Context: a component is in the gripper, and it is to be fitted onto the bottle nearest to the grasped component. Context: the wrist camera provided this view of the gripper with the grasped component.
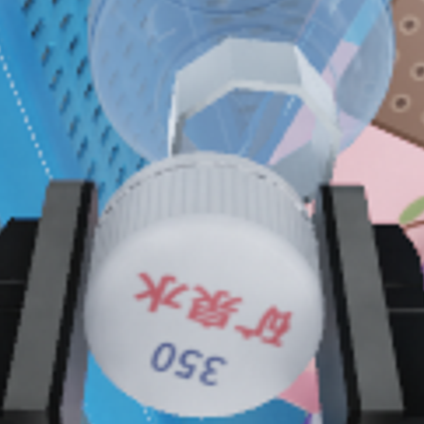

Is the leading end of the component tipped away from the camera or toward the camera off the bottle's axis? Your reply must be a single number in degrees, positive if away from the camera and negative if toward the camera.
4
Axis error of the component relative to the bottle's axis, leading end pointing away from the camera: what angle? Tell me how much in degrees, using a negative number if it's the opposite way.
4
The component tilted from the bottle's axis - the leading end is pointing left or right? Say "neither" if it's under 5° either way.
neither
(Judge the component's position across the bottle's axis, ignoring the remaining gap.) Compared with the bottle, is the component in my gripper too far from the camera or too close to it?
It's too far from the camera.
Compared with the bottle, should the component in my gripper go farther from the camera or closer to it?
It should go closer to the camera.
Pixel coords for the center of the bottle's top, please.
[254, 154]
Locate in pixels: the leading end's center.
[205, 248]
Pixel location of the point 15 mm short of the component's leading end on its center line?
[204, 316]
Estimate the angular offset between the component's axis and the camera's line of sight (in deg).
36°
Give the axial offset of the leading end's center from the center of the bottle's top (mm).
9 mm
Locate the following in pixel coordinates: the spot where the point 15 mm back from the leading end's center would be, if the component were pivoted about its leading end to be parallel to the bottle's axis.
[207, 322]
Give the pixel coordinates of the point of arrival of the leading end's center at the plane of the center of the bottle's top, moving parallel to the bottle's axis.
[204, 211]
